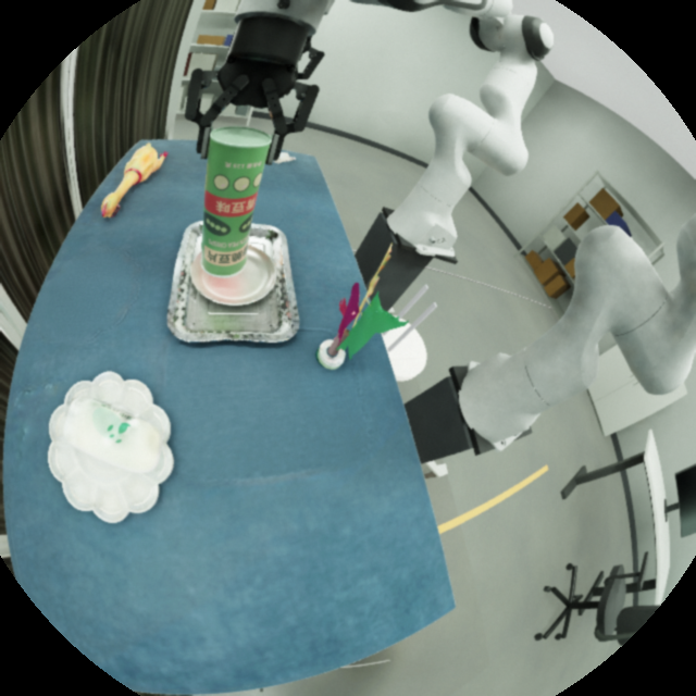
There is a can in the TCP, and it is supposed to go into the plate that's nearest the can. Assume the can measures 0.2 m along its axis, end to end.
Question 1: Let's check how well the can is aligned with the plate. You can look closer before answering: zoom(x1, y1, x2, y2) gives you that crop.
zoom(50, 60, 330, 340)
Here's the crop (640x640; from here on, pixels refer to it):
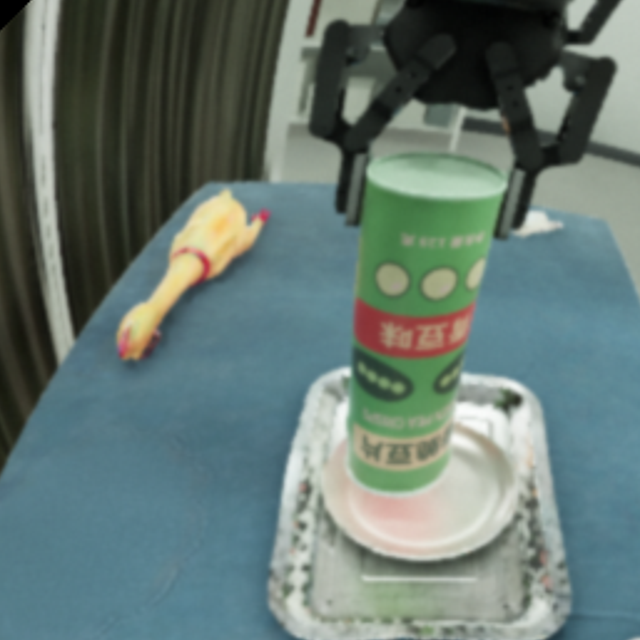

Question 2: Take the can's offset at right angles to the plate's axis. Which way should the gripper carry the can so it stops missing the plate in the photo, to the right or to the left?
It should carry it to the right.

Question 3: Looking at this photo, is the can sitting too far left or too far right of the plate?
It's sitting too far left.

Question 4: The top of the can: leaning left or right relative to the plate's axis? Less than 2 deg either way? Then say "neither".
neither

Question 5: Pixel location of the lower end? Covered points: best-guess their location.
(397, 461)

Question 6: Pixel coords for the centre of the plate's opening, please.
(421, 478)

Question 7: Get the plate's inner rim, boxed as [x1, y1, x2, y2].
[324, 416, 515, 555]

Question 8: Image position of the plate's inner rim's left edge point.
(325, 472)

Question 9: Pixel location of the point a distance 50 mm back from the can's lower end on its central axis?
(402, 403)

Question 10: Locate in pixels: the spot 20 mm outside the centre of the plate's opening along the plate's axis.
(424, 457)

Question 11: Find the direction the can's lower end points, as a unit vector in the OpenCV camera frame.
[-0.37, 0.49, 0.79]

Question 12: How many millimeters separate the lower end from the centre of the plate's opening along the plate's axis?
11.5 mm

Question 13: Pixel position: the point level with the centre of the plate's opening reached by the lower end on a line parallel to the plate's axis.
(396, 473)

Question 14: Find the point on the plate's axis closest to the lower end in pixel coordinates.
(423, 466)

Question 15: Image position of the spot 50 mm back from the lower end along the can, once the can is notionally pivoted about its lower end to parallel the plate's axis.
(404, 403)
